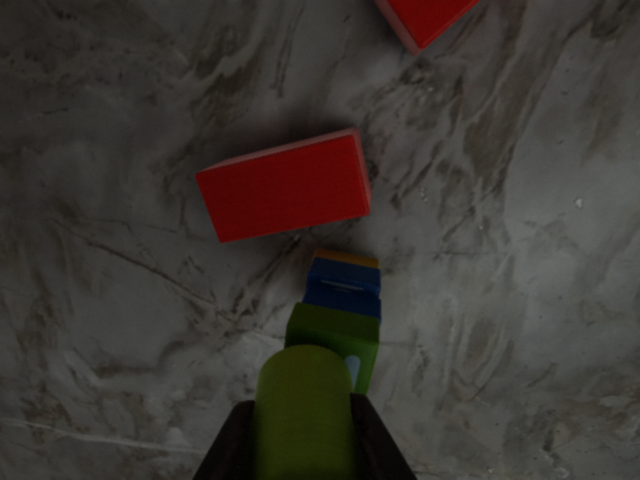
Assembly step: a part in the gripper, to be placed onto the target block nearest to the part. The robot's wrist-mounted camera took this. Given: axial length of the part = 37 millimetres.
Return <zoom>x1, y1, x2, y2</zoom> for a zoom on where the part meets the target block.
<zoom>130, 190, 420, 480</zoom>
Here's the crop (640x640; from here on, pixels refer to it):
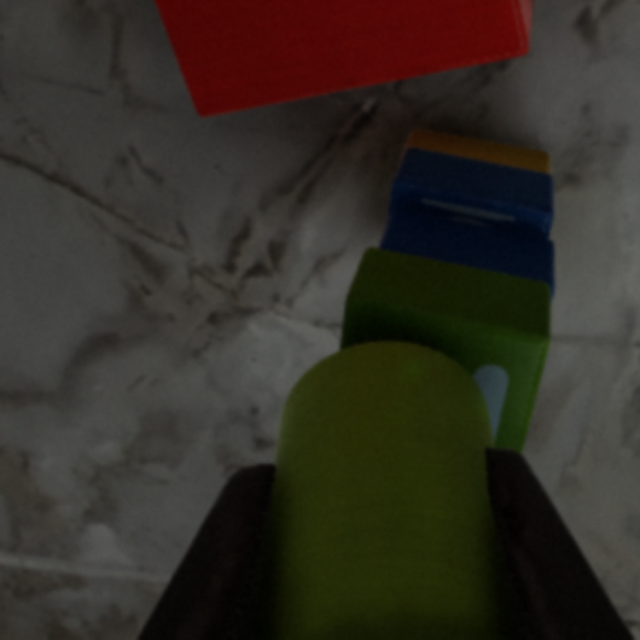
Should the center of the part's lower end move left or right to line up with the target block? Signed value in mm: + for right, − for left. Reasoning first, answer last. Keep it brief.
Leading end at (385, 421), target block at (432, 399)
Gap along the axis ≈ 5.2 mm
Pushed straight on, it lands at (392, 394)
Its miss has a component of 40.5 px left
Scale that way ≈ 7.0 px/mm
Offset = 40.5 / 7.0 = 5.8 mm
Final answer: 5.8
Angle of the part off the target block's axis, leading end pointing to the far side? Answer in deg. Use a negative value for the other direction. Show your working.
If it were straight, the part would be seen about 45° from end-on
It's seen about 43° from end-on
Its back end leans 45 - 43 = 2° to the near side, so its leading end points to the far side
Final answer: 2
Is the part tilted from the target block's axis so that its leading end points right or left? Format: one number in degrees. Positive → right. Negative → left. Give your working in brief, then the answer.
Leading end at (385, 421)
20 mm back along its center line: (387, 550)
If it were straight, that would be at (352, 550)
The difference has a component of 34.6 px right
At about 8.75 px/mm, that's 34.6 / 8.75 = 4.0 mm
Its back end leans asin(4.0 / 20) = 12° that way, so its leading end points left
Final answer: -12
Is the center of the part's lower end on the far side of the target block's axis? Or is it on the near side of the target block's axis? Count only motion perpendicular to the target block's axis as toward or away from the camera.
Far side
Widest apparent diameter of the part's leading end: 207 px
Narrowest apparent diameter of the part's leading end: 160 px
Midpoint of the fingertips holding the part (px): (386, 486)
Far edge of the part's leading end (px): (370, 497)
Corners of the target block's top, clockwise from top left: (344, 297), (551, 338), (514, 493), (328, 452)
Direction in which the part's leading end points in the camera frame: [-0.05, -0.37, 0.93]
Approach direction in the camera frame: [0.15, -0.38, 0.91]
